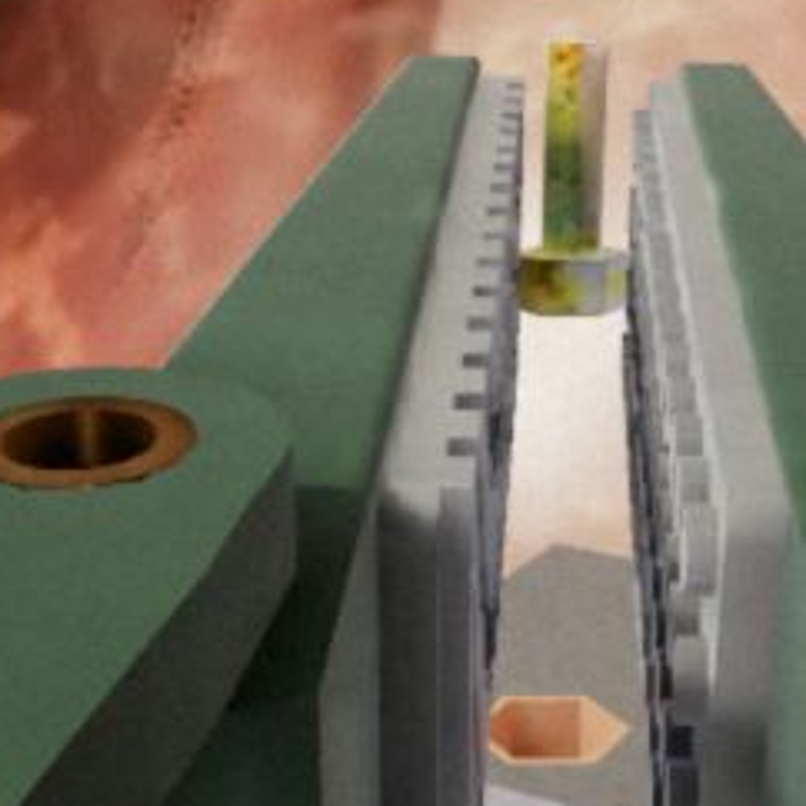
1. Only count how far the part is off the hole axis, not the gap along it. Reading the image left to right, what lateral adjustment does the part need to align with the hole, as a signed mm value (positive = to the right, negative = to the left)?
-1.9 mm

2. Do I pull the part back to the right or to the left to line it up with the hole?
left

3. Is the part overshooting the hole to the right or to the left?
right

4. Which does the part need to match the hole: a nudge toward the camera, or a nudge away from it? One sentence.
It needs a nudge toward the camera.

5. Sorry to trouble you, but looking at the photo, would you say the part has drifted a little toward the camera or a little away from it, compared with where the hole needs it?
away

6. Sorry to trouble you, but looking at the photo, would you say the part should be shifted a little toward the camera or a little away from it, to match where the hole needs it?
toward

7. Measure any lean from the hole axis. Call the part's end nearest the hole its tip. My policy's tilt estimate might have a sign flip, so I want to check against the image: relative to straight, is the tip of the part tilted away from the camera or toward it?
The tip is tilted toward the camera.
